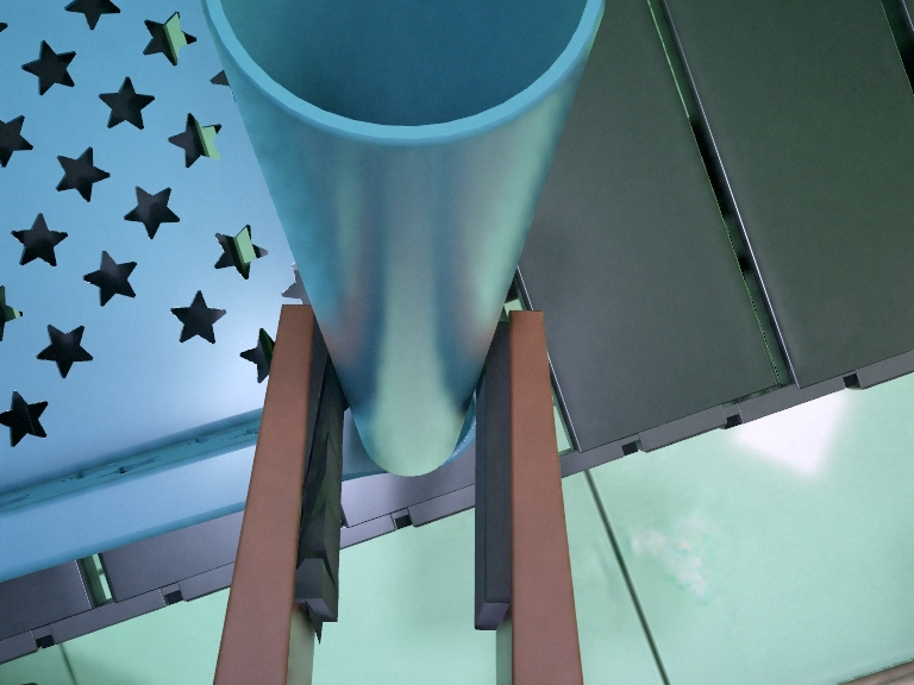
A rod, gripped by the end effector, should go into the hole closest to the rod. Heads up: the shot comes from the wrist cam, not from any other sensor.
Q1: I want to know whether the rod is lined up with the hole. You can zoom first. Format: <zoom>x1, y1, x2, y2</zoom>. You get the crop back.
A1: <zoom>220, 300, 530, 610</zoom>
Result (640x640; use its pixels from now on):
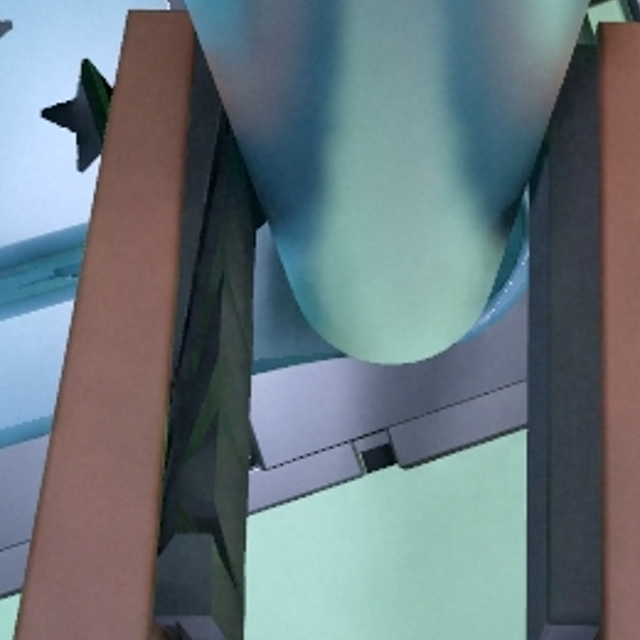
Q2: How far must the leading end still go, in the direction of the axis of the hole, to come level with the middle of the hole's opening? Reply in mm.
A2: Unclear when looking along the axis: probably 0 to 18 mm. A side view would settle it.
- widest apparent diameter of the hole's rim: 219 px
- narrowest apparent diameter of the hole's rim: 214 px
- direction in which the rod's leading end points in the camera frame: [-0.04, 0.27, 0.96]
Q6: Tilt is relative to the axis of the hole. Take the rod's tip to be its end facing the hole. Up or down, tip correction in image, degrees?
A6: Up 14°
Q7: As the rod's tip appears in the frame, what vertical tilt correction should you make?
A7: Tip tilted up
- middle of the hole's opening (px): [415, 222]
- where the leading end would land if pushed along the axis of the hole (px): [392, 261]
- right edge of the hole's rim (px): [524, 221]
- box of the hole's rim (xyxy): [306, 114, 523, 330]
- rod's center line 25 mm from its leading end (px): [391, 201]
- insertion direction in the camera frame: [-0.05, 0.04, 1.00]
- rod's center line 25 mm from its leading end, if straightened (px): [392, 281]
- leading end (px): [392, 265]
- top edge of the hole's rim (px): [415, 113]
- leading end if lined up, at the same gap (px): [415, 224]
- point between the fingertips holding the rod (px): [398, 111]
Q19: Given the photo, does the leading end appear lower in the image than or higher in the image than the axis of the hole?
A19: lower
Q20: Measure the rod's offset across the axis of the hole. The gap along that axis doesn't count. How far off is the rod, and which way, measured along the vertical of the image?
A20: 3.6 mm toward the bottom
